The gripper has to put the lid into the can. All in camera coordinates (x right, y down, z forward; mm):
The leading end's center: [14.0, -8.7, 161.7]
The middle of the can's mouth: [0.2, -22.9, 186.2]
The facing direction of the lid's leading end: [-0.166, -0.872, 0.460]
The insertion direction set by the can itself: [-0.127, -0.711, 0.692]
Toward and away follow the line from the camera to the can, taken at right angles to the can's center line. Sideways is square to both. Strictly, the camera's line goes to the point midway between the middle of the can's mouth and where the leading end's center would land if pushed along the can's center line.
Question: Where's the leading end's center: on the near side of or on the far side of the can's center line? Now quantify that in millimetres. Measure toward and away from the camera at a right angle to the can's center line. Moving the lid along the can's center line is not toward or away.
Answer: Near side, 5.4 mm
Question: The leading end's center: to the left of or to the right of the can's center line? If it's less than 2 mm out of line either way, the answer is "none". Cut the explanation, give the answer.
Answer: Right
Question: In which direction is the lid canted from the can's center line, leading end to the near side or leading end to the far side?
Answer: Near side
